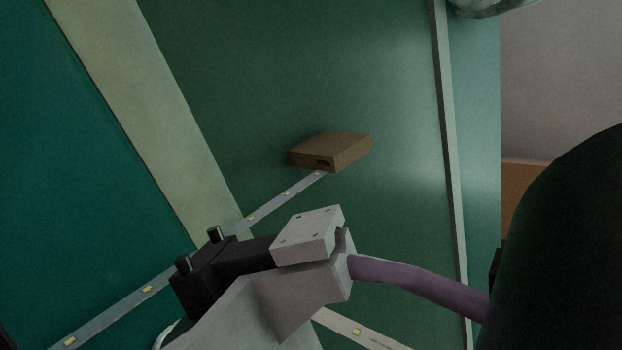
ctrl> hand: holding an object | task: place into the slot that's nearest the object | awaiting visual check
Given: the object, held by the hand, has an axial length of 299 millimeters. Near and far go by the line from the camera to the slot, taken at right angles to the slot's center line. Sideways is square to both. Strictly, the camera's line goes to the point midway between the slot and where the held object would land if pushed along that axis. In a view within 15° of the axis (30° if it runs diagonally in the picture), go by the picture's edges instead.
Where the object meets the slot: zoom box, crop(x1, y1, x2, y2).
crop(270, 120, 370, 220)
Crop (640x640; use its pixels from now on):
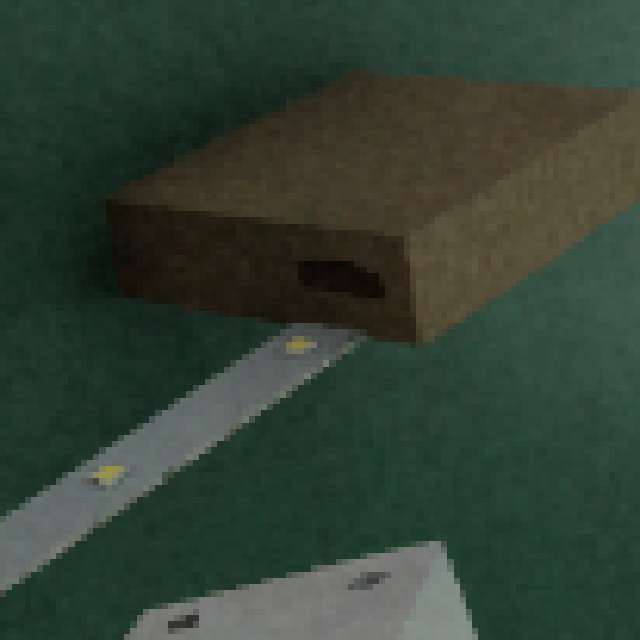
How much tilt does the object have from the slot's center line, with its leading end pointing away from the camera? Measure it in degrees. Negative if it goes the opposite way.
-0.2
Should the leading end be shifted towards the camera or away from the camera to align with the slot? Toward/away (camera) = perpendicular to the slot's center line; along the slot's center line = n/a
Towards
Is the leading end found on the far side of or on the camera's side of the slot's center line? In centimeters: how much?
0.53 cm to the far side
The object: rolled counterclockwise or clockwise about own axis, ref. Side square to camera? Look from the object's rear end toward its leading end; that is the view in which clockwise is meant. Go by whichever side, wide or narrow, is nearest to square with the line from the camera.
Clockwise
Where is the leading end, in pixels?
(332, 330)
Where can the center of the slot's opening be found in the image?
(338, 276)
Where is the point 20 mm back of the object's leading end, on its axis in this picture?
(224, 396)
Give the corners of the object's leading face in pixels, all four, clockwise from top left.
(298, 321), (365, 332), (366, 339), (299, 328)
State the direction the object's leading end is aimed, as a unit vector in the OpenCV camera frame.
[0.62, -0.38, 0.68]
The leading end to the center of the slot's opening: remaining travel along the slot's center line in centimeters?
0.02 cm
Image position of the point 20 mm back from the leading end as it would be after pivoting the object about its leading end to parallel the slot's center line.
(225, 398)
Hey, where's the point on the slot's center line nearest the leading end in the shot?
(337, 277)
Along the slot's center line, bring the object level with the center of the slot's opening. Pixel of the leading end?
(333, 329)
